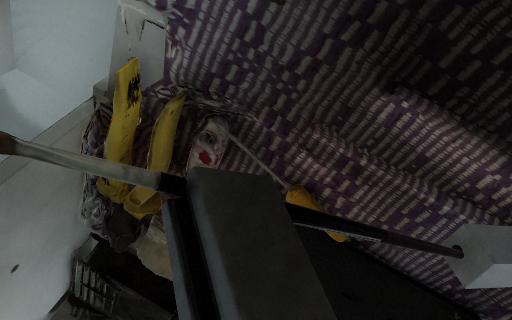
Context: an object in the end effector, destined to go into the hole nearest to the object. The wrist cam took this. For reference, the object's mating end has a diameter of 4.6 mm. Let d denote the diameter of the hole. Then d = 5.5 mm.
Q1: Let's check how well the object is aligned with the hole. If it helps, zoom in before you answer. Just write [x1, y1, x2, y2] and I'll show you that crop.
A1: [382, 180, 512, 310]
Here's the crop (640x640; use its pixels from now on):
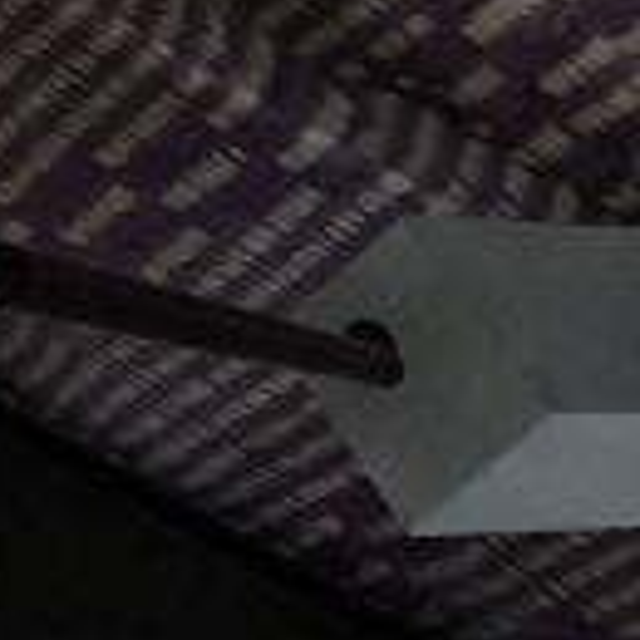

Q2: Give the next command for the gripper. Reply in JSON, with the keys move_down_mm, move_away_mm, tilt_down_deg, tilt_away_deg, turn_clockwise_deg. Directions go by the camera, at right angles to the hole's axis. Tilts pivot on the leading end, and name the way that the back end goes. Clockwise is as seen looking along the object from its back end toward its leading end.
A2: {"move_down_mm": -1.5, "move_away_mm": 5.8, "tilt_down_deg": 7, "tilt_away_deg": 10, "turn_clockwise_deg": 0}

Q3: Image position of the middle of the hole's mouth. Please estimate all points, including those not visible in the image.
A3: [368, 352]

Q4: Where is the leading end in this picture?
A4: [393, 370]

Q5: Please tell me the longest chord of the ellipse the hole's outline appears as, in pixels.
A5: 65 px

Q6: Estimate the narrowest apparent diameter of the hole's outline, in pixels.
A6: 52 px

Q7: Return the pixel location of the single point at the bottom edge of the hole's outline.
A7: [371, 385]

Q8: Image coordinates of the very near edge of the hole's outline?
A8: [396, 353]

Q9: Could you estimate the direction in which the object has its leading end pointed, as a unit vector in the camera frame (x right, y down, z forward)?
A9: [0.81, 0.26, 0.52]

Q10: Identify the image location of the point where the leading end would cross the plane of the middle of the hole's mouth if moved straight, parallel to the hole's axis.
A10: [428, 371]
